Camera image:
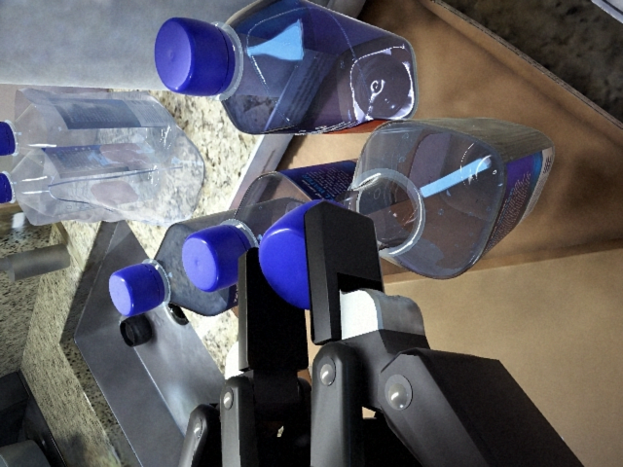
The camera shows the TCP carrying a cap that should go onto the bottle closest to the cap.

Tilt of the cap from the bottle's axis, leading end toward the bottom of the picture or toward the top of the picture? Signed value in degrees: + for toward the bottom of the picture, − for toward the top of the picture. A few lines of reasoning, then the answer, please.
Leading end at (331, 239)
20 mm back along its center line: (297, 268)
If it were straight, that would be at (292, 255)
The difference has a component of 14.2 px toward the bottom of the picture
At about 3.41 px/mm, that's 14.2 / 3.41 = 4.2 mm
Its back end leans asin(4.2 / 20) = 12° that way, so its leading end points toward the top of the picture
Answer: -12

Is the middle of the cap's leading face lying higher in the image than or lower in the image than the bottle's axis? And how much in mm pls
1.9 mm lower

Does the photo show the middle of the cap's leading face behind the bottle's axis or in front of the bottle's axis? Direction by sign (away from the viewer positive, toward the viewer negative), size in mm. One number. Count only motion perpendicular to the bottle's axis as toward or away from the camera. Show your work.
Leading end at (331, 239), bottle at (354, 224)
Gap along the axis ≈ 7.2 mm
Pushed straight on, it lands at (343, 234)
Its miss has a component of 14.4 px away from the viewer
Scale that way ≈ 2.41 px/mm
Offset = 14.4 / 2.41 = 6.0 mm
Answer: +6.0

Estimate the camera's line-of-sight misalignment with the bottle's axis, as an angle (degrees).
35

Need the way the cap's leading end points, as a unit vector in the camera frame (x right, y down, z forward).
[0.53, -0.42, 0.74]

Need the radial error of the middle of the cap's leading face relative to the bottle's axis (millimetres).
6.3
